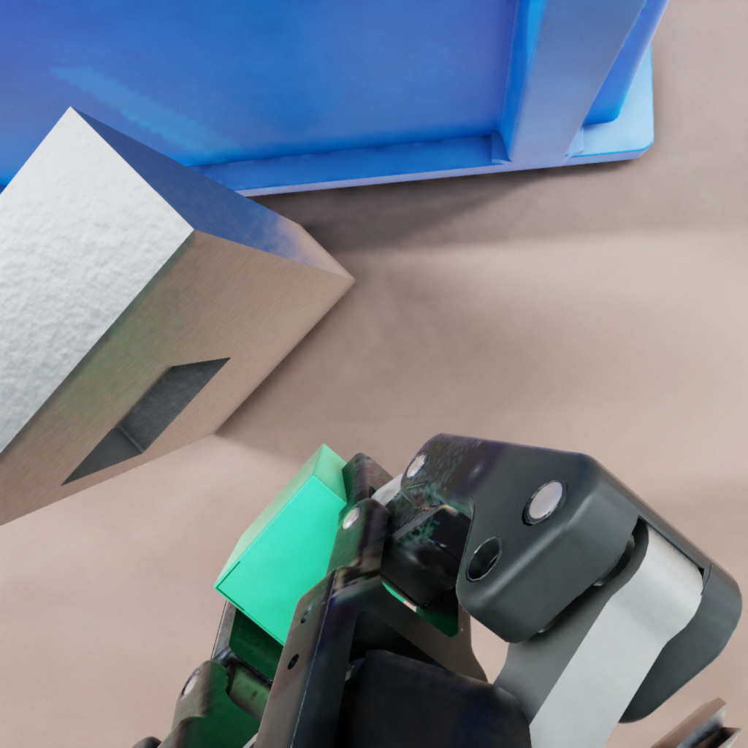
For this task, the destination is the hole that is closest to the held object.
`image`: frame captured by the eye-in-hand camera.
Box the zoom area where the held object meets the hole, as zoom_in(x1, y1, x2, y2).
zoom_in(0, 220, 450, 670)
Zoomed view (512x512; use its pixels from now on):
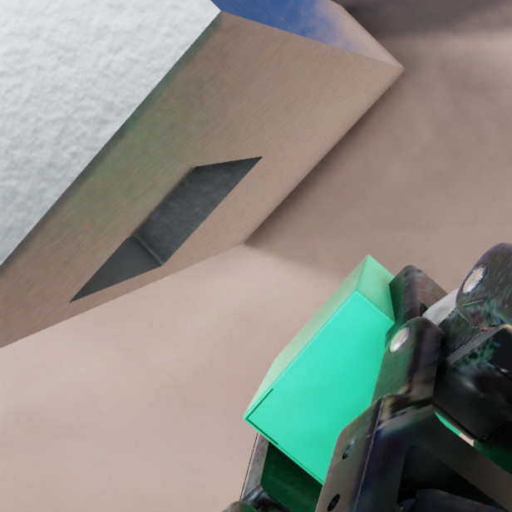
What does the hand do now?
Tilt the held object's back end 5° to the left and 6° nearer to the camera, pivoting on its leading end. Roll it 6° anticlockwise, as seen from its back end. Shift the held object 0.005 m to the left and 0.003 m nearer to the camera. Then guide it straight in.
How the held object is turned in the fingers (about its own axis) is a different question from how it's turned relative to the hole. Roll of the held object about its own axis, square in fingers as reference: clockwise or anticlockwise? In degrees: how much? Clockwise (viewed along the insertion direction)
clockwise, 5°
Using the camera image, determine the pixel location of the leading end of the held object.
(310, 328)
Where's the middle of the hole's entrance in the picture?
(174, 222)
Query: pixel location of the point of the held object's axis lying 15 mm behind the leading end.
(362, 371)
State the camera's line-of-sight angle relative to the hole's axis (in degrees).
77°
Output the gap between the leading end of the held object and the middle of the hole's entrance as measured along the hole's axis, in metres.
0.037 m
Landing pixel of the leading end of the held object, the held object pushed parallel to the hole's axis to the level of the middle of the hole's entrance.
(194, 209)
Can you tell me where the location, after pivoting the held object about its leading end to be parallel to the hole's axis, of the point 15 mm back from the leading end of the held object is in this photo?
(358, 376)
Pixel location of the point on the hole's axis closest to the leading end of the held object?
(293, 344)
